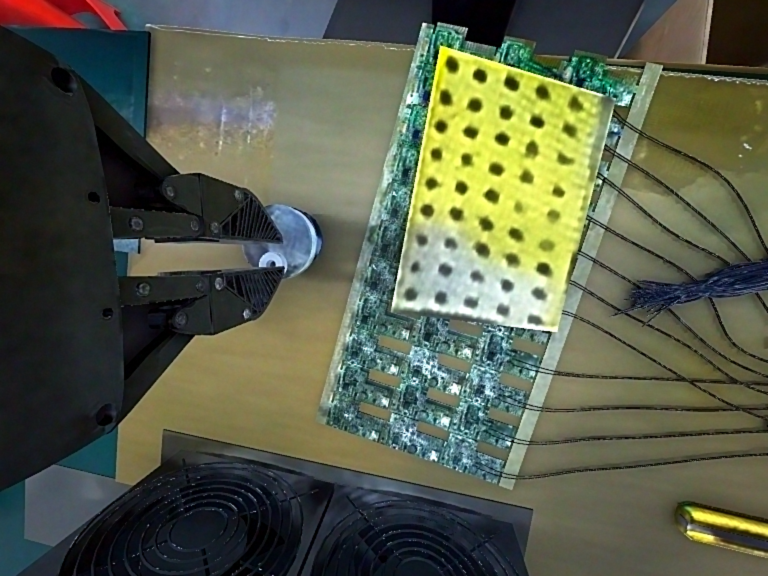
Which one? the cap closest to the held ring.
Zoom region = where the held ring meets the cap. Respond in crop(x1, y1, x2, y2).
crop(160, 160, 370, 370)
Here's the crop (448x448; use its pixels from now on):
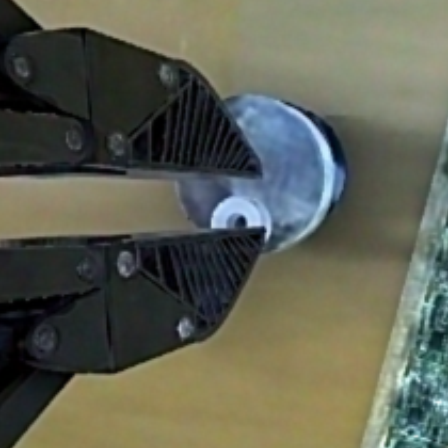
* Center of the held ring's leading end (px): (244, 225)
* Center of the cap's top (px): (246, 175)
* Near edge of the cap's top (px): (323, 178)
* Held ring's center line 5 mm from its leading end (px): (236, 223)
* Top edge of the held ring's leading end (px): (246, 197)
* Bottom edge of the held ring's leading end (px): (242, 253)
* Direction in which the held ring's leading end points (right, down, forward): [0.10, 0.02, 0.99]
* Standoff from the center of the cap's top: 5.1 mm
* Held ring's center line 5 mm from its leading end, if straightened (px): (236, 225)
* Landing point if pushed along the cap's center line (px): (252, 224)
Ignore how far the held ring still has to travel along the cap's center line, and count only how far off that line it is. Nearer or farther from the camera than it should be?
nearer
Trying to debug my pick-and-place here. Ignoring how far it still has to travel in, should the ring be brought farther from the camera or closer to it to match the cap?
Farther
